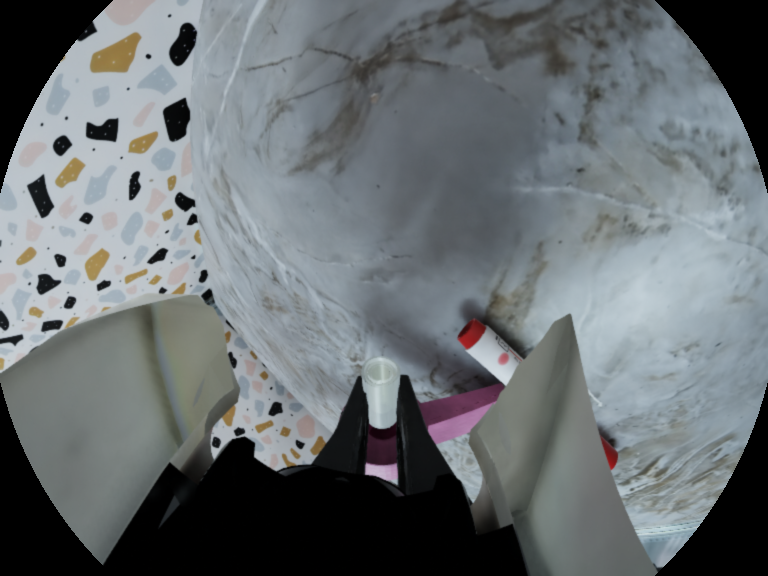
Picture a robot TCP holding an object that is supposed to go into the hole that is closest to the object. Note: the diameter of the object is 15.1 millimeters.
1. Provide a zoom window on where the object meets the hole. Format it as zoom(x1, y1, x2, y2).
zoom(330, 360, 450, 480)
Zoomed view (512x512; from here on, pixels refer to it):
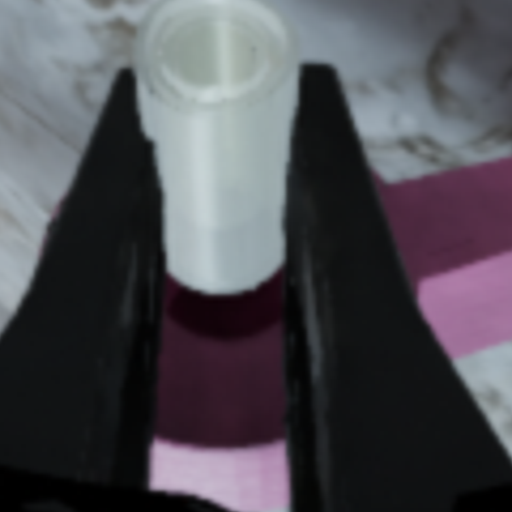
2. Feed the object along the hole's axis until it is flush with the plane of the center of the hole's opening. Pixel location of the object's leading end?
(227,281)
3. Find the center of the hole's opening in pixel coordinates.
(227,270)
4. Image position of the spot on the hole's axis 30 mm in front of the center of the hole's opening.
(216,165)
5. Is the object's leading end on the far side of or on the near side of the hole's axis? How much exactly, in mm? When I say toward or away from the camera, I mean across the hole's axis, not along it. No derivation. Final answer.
near side, 1.5 mm
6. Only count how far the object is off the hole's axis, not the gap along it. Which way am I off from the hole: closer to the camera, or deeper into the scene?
Closer to the camera.
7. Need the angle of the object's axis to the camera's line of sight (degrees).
28°
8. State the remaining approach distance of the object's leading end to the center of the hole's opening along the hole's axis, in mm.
15.1 mm
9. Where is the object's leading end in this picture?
(222,235)
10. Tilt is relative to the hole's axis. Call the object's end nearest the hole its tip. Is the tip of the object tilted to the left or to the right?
The tip is tilted to the left.
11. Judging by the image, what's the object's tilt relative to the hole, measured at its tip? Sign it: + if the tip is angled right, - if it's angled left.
-2°
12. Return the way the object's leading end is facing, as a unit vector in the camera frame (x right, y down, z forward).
[0.01, 0.82, 0.58]
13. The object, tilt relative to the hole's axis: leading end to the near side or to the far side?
near side
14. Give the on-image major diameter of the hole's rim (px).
152 px
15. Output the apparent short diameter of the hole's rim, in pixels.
135 px
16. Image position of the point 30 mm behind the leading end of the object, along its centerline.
(216,84)
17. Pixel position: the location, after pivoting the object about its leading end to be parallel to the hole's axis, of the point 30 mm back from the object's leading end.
(209,107)
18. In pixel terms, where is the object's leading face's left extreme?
(154,240)
